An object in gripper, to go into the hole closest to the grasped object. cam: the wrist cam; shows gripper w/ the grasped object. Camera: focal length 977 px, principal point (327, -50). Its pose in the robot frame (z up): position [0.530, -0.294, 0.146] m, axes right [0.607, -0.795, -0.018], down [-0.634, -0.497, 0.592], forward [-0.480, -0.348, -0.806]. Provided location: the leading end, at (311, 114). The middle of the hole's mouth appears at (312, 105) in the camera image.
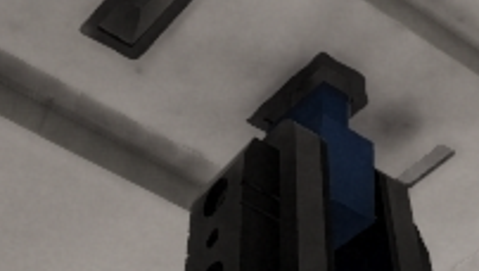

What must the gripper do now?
It's lined up and straight, so push it straight in.

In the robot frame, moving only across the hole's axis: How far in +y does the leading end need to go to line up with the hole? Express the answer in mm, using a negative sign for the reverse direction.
-0.3

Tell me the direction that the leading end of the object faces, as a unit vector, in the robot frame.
[0.03, 0.01, -1.00]

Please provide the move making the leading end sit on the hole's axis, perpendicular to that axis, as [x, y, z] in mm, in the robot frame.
[0.0, -0.3, 0.0]

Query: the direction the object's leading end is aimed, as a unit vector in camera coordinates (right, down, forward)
[0.02, -0.62, 0.79]
